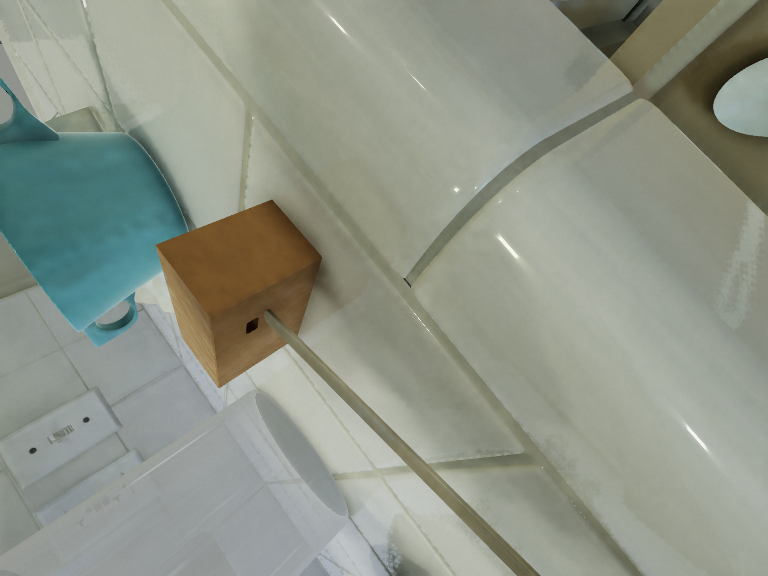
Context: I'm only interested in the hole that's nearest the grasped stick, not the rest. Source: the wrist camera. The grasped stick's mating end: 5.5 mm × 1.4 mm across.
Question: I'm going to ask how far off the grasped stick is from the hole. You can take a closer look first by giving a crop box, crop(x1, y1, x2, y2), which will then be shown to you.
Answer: crop(220, 270, 350, 400)
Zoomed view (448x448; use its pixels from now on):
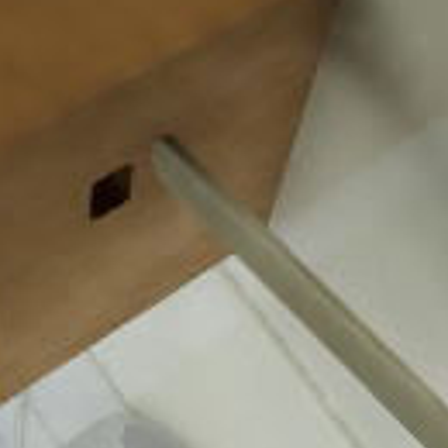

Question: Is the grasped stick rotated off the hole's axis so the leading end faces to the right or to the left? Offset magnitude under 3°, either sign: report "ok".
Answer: left

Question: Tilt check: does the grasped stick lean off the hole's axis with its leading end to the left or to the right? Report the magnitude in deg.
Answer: left, 5.2°

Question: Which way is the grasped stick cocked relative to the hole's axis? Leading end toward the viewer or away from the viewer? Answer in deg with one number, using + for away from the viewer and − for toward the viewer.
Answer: 12.4

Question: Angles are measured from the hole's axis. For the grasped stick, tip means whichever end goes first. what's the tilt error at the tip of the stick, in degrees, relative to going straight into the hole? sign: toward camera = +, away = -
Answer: -12.4°

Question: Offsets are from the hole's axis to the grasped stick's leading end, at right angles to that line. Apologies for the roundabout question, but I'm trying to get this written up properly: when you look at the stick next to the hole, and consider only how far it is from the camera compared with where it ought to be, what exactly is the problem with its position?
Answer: It's too close to the camera

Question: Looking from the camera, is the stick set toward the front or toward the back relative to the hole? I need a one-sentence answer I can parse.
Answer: It is set toward the front.

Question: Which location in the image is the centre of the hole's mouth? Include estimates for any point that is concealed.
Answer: (111, 192)

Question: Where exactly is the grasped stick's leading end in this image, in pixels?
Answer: (158, 149)

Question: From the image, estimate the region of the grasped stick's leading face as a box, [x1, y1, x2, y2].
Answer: [151, 124, 165, 172]

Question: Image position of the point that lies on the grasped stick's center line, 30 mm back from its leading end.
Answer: (395, 385)

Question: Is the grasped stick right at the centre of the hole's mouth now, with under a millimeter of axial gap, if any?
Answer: yes

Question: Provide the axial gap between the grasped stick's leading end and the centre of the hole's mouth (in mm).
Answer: 1 mm

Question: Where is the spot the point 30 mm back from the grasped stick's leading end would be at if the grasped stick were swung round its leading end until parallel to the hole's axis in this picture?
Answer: (377, 425)

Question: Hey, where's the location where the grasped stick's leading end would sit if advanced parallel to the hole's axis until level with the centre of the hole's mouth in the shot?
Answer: (153, 142)
